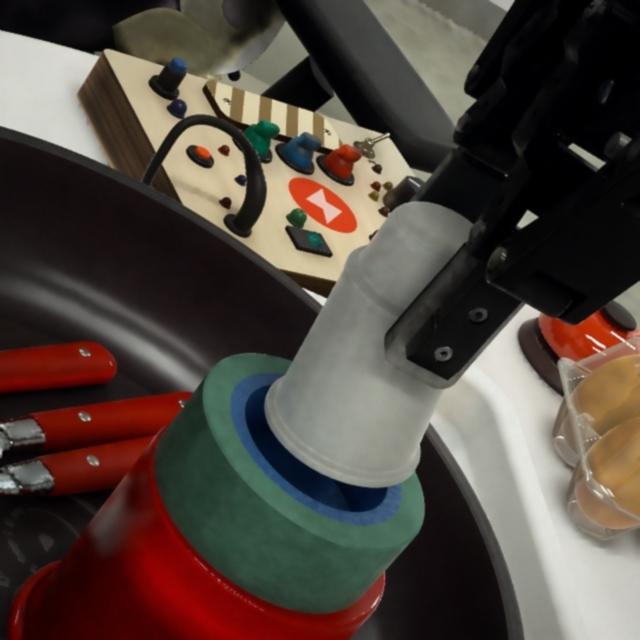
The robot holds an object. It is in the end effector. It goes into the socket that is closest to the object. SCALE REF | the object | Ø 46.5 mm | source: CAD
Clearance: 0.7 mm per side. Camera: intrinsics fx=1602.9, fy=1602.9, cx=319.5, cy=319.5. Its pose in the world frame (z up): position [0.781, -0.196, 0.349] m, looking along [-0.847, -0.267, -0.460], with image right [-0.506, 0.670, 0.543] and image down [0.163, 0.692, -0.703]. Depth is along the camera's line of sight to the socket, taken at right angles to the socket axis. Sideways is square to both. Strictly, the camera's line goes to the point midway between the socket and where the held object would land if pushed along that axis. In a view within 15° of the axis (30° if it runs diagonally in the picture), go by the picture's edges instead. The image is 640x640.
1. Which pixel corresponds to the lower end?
[341, 431]
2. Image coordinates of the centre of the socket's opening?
[317, 446]
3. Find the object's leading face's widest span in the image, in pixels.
166 px
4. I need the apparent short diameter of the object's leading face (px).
91 px
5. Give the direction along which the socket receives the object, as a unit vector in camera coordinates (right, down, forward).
[-0.54, 0.70, 0.46]
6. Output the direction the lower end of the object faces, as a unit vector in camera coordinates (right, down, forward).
[-0.37, 0.78, 0.50]
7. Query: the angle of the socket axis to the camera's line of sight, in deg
59°
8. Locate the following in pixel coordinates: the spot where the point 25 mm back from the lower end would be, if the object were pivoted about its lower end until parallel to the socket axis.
[391, 369]
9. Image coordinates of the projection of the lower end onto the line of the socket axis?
[332, 428]
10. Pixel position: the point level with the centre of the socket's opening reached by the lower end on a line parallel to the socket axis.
[325, 449]
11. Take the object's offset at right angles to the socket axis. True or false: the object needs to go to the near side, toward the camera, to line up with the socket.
True
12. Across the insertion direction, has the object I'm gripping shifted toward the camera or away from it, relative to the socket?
It has shifted away from the camera.
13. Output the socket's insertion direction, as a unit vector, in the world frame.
[0.00, 0.00, -1.00]
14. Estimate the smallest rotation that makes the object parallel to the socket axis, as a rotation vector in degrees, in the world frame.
[-9, -6, 0]
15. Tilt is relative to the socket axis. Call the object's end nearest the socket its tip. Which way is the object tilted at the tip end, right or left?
Right
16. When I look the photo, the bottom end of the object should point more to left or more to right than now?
left
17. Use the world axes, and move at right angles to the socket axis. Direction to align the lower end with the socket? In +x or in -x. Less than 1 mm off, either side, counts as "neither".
+x
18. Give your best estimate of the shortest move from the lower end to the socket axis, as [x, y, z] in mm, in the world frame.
[2.2, -1.9, 0.0]
